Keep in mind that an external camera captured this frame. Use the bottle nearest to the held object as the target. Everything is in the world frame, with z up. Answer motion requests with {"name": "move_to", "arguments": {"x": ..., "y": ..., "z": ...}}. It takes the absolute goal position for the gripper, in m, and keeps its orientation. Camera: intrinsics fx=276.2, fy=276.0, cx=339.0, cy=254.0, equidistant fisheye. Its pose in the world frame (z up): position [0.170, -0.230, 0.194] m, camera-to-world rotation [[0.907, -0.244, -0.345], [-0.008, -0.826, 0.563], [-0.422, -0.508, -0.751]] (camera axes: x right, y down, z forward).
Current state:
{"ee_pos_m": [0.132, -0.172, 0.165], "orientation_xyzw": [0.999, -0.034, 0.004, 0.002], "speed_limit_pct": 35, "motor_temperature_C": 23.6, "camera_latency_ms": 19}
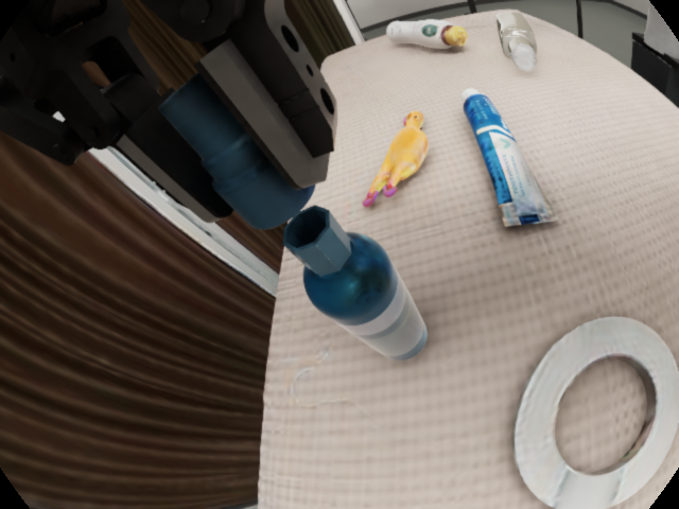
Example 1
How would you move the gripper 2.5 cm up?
{"name": "move_to", "arguments": {"x": 0.132, "y": -0.172, "z": 0.190}}
